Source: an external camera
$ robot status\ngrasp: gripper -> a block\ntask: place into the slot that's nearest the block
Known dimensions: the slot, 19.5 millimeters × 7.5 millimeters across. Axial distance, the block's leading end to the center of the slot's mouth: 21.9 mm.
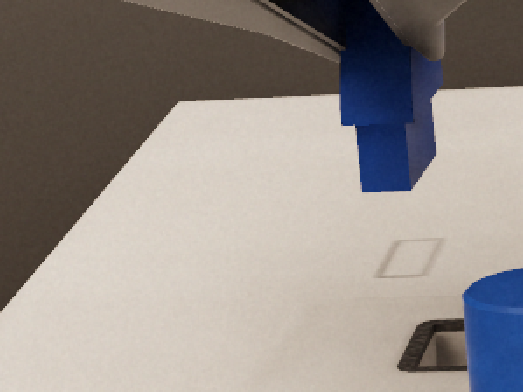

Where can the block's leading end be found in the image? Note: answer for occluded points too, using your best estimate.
(399, 173)
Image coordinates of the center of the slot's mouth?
(450, 344)
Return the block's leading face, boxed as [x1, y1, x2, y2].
[361, 154, 436, 193]
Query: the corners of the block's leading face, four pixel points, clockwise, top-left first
(388, 156), (436, 154), (410, 191), (361, 193)
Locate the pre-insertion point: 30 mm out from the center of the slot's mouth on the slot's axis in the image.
(434, 126)
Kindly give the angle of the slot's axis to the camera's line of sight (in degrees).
73
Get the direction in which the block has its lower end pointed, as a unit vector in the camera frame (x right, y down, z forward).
[0.12, 0.96, 0.26]
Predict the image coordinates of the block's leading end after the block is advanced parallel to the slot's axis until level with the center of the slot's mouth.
(411, 329)
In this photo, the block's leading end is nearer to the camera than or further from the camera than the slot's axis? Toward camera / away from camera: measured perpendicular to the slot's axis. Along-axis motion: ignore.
Further
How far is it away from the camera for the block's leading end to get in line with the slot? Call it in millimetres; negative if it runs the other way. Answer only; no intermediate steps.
-8
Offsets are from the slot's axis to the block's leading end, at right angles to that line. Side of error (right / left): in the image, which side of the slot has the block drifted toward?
Left
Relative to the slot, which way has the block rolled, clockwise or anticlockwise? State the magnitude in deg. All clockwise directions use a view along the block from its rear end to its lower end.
3 deg clockwise
